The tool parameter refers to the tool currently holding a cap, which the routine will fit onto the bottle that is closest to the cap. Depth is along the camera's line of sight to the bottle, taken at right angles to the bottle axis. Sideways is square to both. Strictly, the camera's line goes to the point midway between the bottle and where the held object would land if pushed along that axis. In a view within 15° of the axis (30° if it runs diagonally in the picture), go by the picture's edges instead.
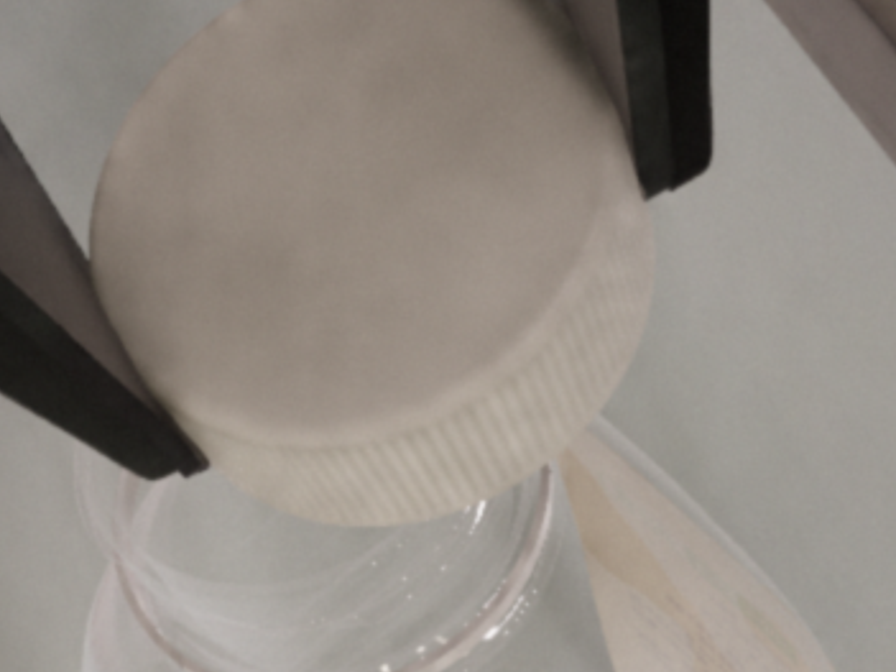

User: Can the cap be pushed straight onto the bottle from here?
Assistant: No. Tilt the cap's top 4.4° right and 4.6° to the far side, pivoting on its bottom. Move the cap 13 mm left and 2 mm to the near side. Then slide it straight on.
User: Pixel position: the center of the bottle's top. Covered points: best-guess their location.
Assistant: (276, 403)
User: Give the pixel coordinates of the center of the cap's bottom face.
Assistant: (396, 287)
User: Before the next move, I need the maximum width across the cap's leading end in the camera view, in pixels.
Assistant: 519 px
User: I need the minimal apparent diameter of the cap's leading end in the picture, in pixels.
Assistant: 434 px
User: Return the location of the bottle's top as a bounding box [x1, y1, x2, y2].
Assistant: [75, 226, 492, 599]
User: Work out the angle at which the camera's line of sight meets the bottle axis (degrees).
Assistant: 36.5°
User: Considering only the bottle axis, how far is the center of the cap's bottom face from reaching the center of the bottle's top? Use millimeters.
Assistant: 5 mm
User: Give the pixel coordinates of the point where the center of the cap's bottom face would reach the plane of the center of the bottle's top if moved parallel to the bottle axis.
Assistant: (409, 320)
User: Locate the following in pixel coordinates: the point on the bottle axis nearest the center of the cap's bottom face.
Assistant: (260, 373)
